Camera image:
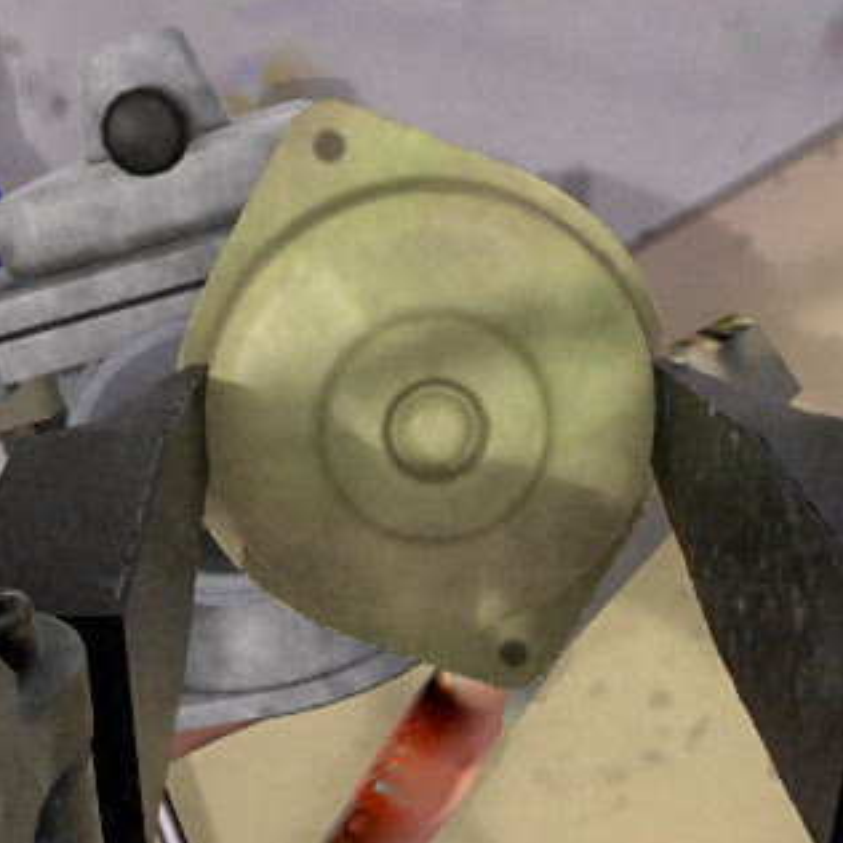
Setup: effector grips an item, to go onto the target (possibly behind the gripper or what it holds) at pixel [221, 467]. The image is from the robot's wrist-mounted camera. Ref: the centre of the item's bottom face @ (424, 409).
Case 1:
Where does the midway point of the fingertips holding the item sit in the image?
(424, 385)
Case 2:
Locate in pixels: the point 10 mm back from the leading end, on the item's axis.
(434, 427)
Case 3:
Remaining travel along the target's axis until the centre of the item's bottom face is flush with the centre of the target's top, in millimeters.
5.9 mm
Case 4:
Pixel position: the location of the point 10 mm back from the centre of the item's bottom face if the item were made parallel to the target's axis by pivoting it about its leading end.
(434, 437)
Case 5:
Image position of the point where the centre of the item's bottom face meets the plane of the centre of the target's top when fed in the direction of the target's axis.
(419, 394)
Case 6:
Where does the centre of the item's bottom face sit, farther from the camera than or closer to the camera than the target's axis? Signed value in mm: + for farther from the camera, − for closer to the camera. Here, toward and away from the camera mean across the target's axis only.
-7.1
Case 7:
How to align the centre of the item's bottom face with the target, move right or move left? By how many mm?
left, 22.4 mm
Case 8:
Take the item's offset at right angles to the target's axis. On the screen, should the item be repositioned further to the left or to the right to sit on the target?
It should be repositioned further to the left.
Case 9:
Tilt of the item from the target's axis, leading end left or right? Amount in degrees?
0°
